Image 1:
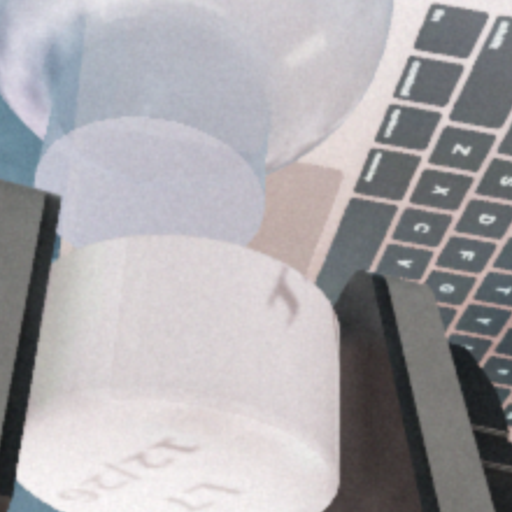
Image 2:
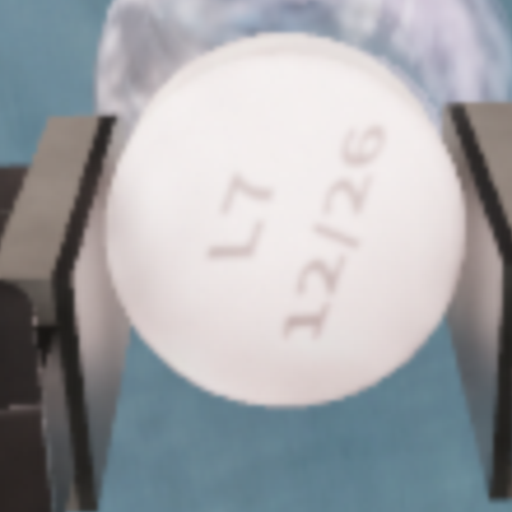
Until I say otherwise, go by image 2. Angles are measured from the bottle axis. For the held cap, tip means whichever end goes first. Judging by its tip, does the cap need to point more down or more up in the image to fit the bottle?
up
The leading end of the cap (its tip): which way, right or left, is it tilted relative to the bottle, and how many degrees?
Right, 2°
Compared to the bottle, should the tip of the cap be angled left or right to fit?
Left.
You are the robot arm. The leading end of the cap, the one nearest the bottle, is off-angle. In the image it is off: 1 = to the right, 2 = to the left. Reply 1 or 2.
1
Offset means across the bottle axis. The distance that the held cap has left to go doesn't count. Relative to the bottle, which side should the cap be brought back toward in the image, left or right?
Right
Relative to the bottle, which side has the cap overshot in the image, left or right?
Left
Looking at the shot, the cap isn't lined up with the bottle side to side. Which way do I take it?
Right
